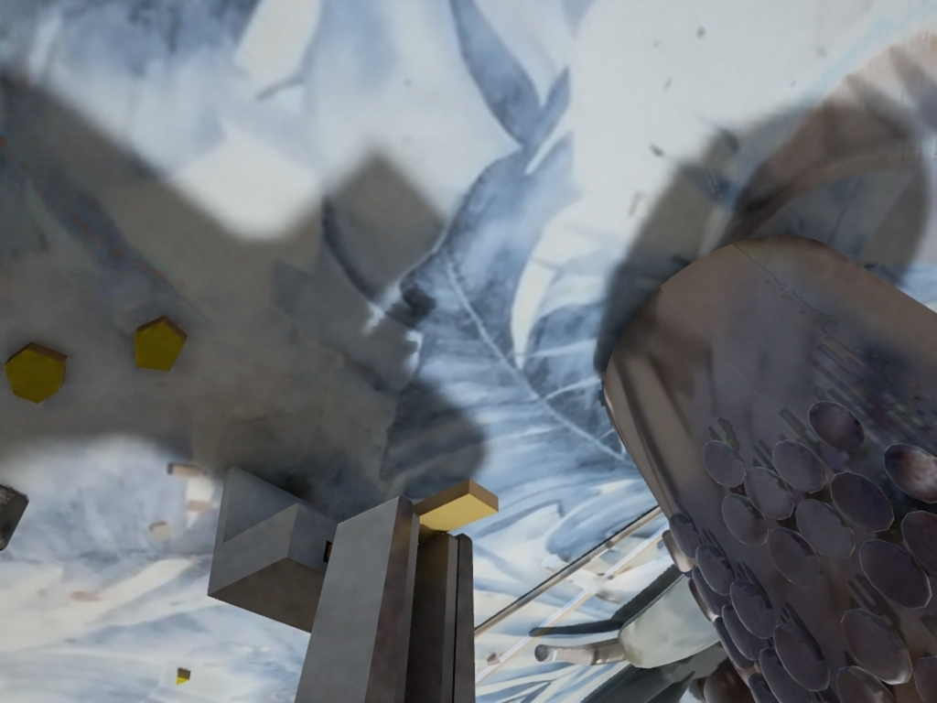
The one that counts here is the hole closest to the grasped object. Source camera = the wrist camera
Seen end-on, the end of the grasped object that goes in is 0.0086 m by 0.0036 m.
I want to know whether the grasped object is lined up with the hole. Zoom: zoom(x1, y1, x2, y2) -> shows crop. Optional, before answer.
zoom(280, 510, 390, 620)
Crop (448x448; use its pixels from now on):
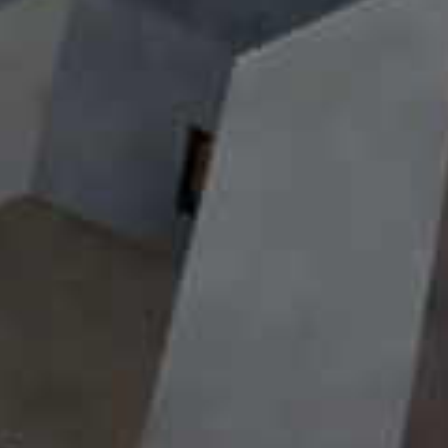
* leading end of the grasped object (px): (242, 197)
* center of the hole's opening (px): (249, 196)
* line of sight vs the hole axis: 44°
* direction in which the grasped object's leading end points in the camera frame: [-0.76, 0.44, 0.48]
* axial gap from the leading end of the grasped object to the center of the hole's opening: 2.7 mm
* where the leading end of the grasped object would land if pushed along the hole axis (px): (213, 210)
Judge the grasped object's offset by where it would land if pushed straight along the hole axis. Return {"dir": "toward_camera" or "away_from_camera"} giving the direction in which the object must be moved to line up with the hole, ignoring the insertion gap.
{"dir": "away_from_camera"}
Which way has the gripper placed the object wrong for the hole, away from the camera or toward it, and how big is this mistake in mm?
Toward the camera, 3.1 mm.
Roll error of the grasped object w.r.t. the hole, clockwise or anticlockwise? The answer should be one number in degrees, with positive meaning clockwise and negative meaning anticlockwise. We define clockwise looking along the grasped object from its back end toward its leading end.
0
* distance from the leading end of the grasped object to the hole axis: 3.1 mm
